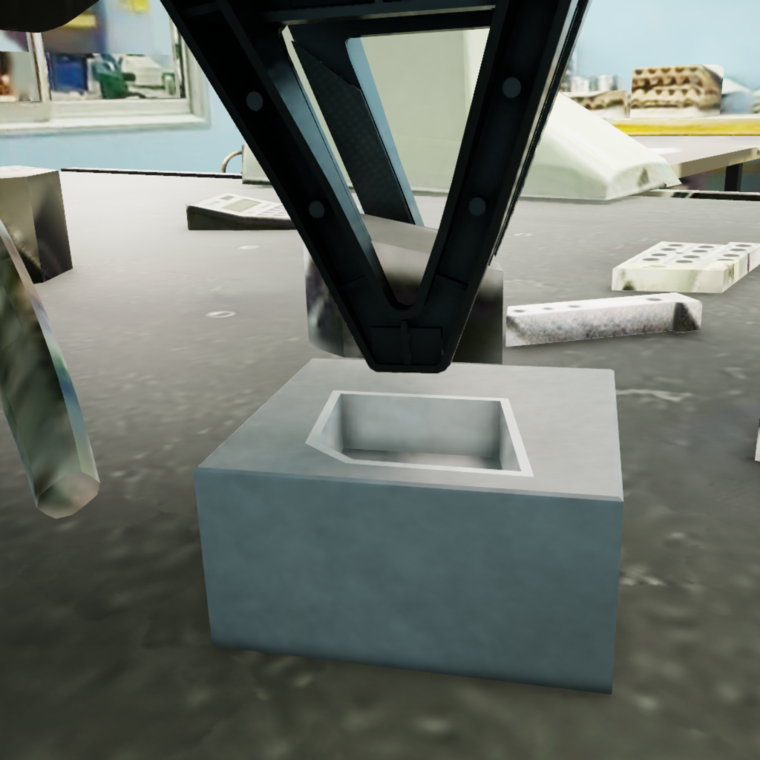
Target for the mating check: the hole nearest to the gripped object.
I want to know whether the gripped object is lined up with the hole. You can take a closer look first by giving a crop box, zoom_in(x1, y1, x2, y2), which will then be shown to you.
zoom_in(280, 150, 680, 550)
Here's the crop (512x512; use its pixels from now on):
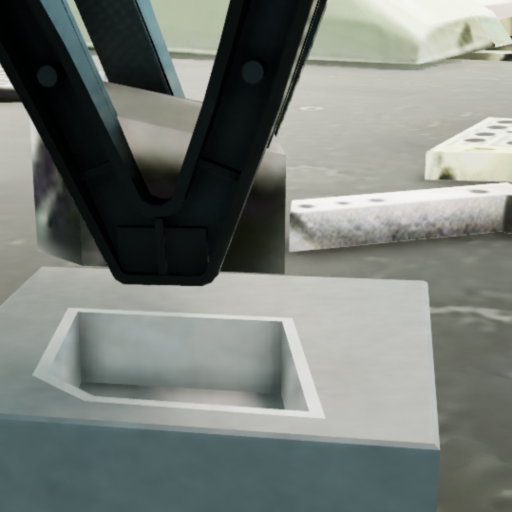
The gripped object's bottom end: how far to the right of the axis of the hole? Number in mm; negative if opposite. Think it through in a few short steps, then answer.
Bottom at [163, 237], hole at [178, 355]
Gap along the axis ≈ 18.8 mm
Pushed straight in, it lands at [165, 353]
Its miss has a component of 13.0 px to the left
Scale that way ≈ 6.42 px/mm
Offset = 13.0 / 6.42 = 2.0 mm
Final answer: -2.0
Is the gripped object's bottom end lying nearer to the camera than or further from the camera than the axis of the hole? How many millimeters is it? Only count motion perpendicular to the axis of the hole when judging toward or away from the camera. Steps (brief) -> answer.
Bottom at [163, 237], hole at [178, 355]
Gap along the axis ≈ 18.8 mm
Pushed straight in, it lands at [165, 353]
Its miss has a component of 1.9 px further from the camera
Scale that way ≈ 2.33 px/mm
Offset = 1.9 / 2.33 = 0.8 mm
Final answer: further, 0.8 mm
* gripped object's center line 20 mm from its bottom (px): [160, 104]
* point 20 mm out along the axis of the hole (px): [176, 230]
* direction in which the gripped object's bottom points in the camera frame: [0.03, 0.95, 0.31]
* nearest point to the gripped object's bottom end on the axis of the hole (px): [176, 238]
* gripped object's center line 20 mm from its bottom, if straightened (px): [160, 104]
